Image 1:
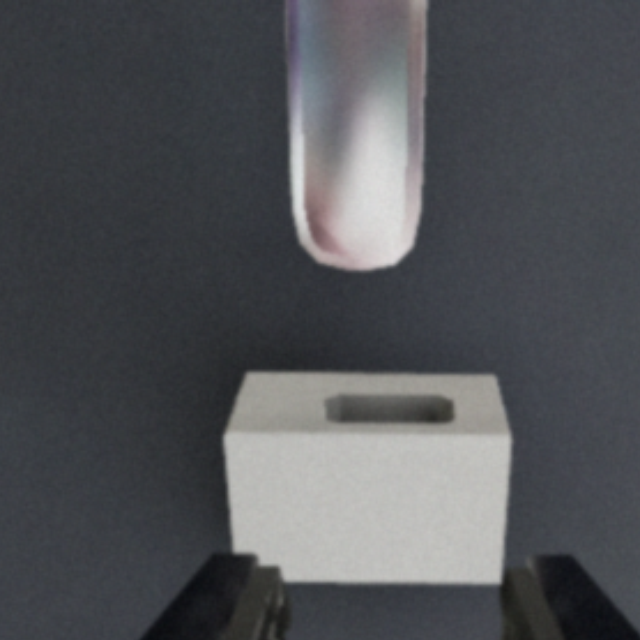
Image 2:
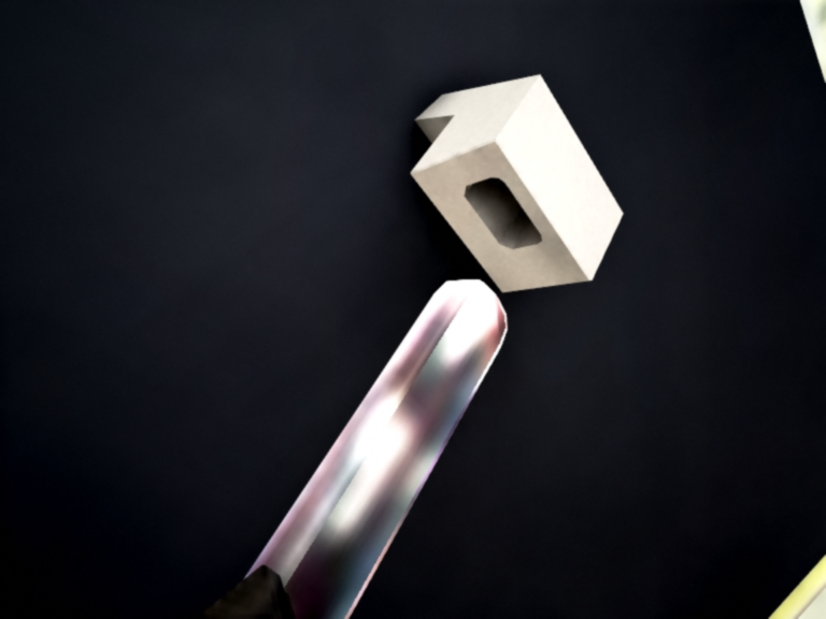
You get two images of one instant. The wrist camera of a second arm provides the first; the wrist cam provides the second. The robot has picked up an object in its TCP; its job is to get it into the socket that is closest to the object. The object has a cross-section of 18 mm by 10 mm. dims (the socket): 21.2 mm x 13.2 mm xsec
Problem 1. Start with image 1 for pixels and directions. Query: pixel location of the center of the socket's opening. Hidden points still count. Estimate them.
(389, 408)
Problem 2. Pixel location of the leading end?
(357, 265)
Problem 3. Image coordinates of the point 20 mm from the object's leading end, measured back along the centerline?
(357, 112)
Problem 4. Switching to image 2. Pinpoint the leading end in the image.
(483, 294)
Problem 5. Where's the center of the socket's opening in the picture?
(502, 215)
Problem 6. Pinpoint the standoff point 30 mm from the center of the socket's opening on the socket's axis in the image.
(446, 305)
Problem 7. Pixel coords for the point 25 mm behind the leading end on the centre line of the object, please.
(429, 382)
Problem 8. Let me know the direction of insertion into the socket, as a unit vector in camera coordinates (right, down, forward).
[0.48, -0.73, 0.48]
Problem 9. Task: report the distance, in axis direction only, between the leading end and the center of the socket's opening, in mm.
23
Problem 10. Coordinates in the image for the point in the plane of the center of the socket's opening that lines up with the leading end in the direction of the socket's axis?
(522, 227)
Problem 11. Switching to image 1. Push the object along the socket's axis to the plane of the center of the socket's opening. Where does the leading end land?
(359, 415)
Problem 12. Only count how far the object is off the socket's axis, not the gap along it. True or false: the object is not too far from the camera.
True
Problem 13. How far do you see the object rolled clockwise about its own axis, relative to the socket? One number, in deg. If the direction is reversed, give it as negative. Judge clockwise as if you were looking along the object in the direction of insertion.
+3
